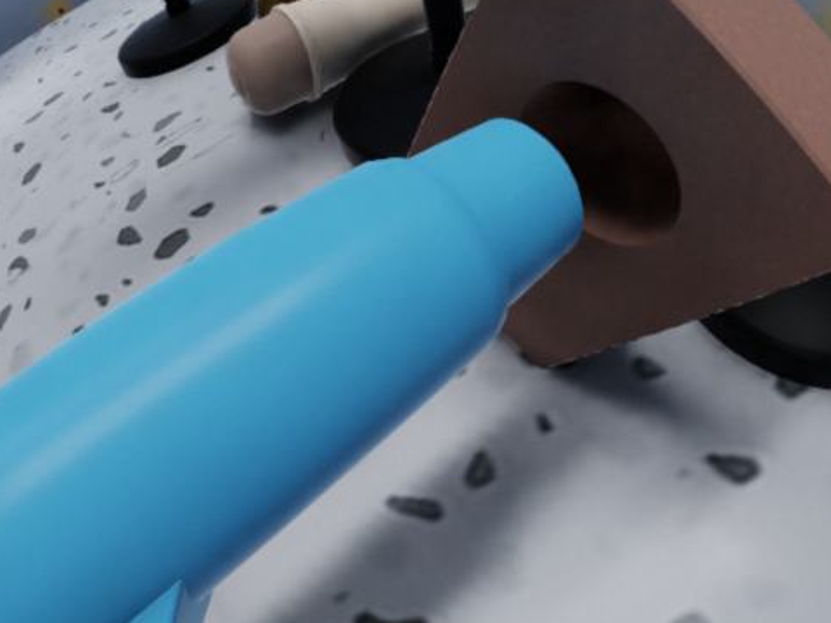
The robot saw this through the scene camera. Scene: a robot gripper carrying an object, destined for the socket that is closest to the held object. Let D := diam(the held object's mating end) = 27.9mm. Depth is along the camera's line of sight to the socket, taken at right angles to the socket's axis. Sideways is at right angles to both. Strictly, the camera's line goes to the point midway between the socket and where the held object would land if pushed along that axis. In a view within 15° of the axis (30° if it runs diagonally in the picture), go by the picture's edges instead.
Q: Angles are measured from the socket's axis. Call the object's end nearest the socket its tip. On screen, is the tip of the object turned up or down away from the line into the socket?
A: down
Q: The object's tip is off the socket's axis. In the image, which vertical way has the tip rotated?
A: Down
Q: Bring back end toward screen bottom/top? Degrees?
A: Toward screen bottom, 6°
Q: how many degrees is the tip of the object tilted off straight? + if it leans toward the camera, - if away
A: -4°
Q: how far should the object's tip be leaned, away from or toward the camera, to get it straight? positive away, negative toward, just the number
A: -4°
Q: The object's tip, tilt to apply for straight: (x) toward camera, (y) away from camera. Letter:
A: x
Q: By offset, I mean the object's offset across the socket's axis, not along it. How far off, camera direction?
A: 1.1 mm too far from the camera.
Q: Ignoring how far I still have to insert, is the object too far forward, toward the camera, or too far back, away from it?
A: It's too far back.
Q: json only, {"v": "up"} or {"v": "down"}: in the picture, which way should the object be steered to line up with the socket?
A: {"v": "down"}
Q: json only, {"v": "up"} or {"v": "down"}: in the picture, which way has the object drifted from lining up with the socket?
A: {"v": "up"}
